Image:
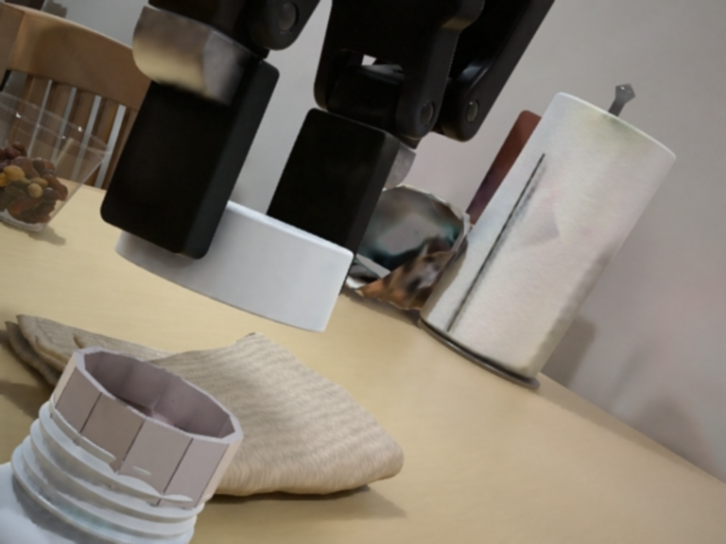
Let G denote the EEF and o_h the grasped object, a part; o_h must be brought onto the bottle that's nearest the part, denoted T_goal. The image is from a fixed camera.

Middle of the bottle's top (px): [160, 392]
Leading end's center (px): [220, 290]
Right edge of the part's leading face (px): [323, 331]
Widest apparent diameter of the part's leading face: 225 px
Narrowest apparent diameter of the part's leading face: 21 px
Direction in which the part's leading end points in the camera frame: [-0.37, 0.93, 0.03]
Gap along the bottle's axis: 25.2 mm
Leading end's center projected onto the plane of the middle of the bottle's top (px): [162, 399]
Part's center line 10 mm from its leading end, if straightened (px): [243, 246]
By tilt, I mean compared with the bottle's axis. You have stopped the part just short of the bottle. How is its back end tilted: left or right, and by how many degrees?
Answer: Left, 5.9°
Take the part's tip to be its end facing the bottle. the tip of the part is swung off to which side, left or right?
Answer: right
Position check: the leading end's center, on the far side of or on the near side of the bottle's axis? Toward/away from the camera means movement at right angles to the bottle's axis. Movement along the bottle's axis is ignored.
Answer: Near side
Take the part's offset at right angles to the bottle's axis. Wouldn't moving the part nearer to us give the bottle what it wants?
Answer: No
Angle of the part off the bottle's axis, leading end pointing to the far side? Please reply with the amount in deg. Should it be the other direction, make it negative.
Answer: -5.3
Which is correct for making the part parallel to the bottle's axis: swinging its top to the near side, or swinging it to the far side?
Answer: Near side
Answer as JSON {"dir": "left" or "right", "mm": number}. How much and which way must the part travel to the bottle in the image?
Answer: {"dir": "left", "mm": 1.1}
